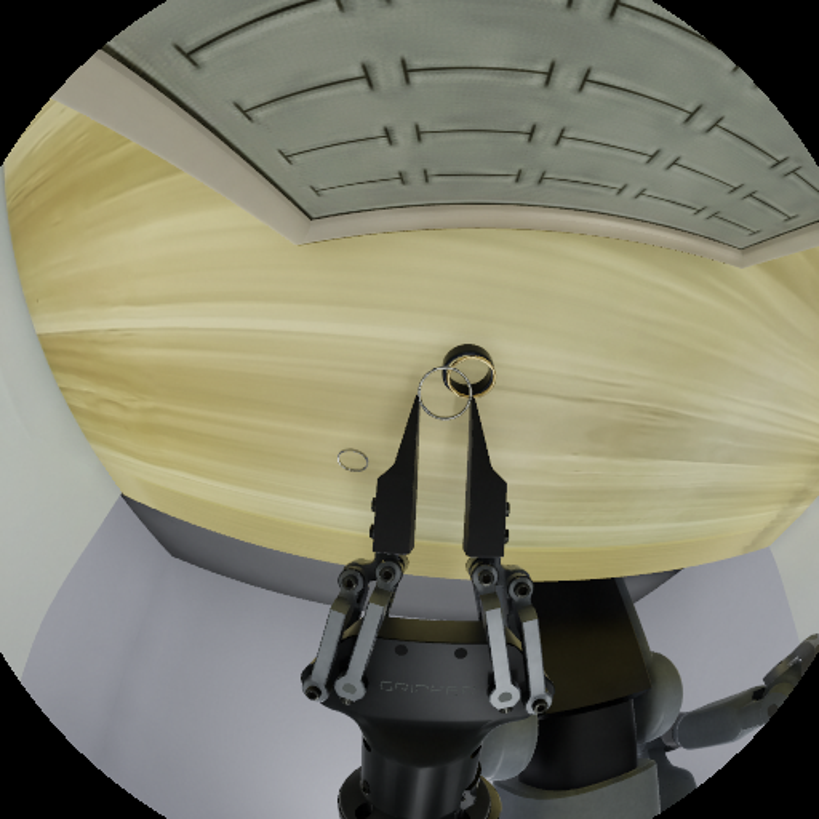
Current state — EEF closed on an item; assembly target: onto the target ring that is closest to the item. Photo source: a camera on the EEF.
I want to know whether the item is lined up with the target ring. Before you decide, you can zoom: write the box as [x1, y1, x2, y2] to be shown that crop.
[350, 260, 540, 450]
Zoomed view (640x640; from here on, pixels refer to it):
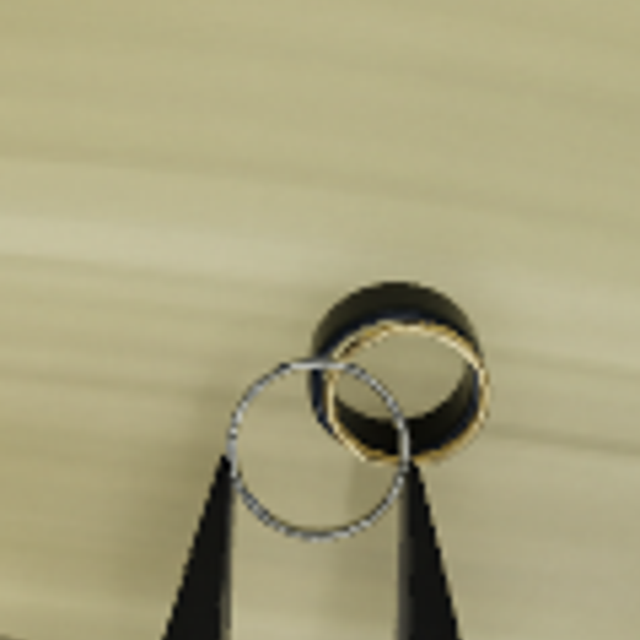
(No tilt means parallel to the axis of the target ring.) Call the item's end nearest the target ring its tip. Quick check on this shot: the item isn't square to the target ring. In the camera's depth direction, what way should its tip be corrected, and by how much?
Toward the camera, 25.3°
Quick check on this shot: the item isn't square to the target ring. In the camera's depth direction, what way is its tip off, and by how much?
Away from the camera, 25.3°
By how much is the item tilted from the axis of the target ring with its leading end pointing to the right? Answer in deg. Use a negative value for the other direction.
-1.7
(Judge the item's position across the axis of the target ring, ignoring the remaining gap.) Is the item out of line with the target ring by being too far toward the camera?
Yes
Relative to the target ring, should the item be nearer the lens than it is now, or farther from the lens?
Farther
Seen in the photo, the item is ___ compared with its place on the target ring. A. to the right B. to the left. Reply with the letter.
B
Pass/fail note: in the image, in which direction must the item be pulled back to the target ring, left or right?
Right
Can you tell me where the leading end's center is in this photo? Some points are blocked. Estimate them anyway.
(318, 447)
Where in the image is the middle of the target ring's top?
(408, 401)
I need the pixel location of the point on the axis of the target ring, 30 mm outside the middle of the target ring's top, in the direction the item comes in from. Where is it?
(426, 556)
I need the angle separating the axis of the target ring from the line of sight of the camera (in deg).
33.0
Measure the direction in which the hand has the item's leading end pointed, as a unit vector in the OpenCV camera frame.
[0.11, -0.22, 0.97]
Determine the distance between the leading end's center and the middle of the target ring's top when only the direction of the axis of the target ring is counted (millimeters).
14
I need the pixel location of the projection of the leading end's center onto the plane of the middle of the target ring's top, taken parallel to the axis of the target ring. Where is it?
(318, 383)
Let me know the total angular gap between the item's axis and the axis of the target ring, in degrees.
25.3
